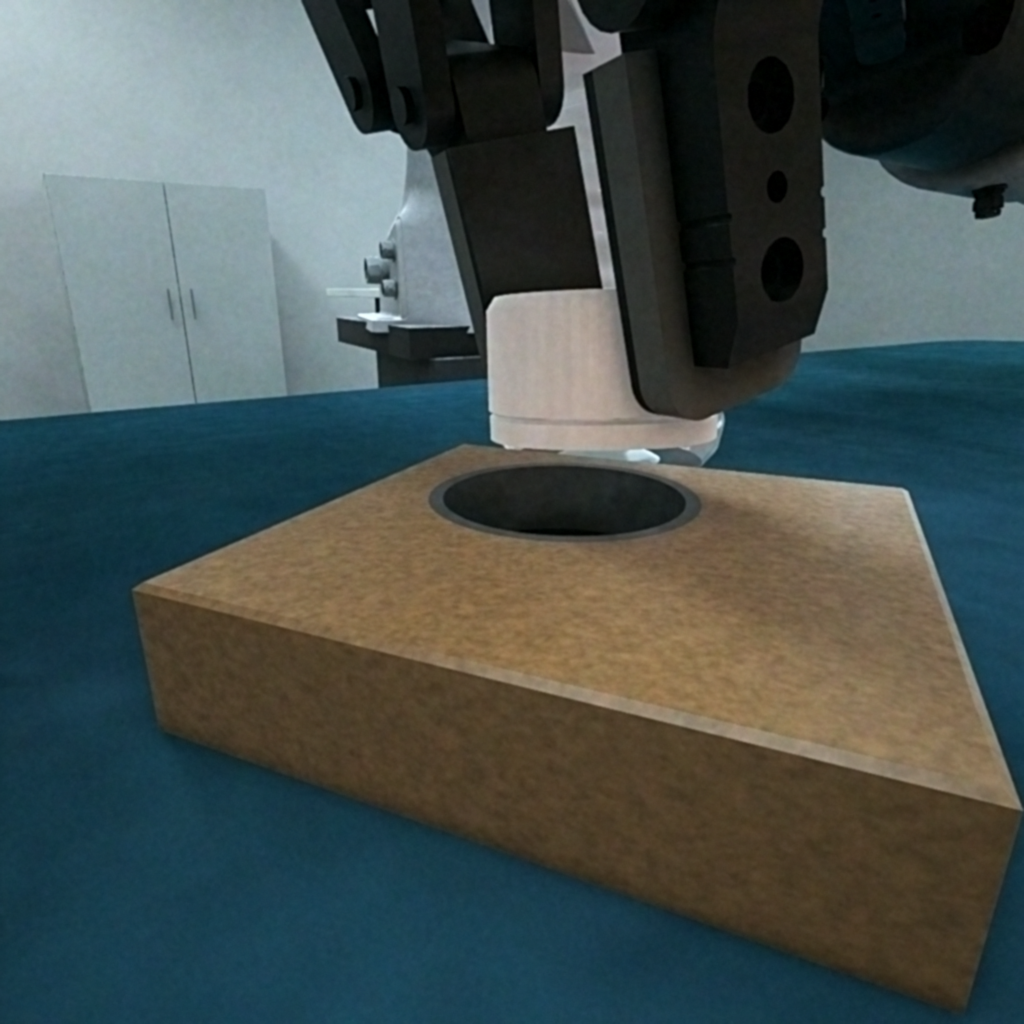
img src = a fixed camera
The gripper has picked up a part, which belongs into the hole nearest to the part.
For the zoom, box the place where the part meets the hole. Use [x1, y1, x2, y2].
[230, 140, 860, 770]
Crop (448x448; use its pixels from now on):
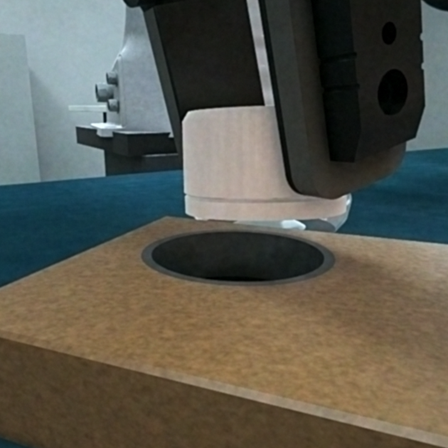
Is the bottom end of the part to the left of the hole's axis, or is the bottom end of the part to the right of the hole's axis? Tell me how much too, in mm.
5.6 mm right
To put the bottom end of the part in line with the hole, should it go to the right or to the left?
Left
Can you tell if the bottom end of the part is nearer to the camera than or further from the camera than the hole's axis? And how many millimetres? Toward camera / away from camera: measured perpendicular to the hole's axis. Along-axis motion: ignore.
3.2 mm nearer
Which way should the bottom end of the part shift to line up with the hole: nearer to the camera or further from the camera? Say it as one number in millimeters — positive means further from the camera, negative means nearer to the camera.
3.2
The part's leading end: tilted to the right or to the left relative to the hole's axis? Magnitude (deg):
2° right
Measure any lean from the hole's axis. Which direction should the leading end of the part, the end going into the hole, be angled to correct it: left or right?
left
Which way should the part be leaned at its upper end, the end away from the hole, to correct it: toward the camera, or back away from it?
Toward the camera
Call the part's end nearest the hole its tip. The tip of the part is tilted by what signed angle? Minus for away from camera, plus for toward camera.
+3°
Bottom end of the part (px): (264, 212)
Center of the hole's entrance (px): (236, 252)
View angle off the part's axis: 81°
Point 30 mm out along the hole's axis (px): (239, 110)
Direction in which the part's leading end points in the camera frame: [0.03, 0.97, 0.26]
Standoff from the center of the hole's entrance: 9.9 mm
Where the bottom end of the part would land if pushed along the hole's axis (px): (262, 257)
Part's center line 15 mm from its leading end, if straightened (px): (267, 137)
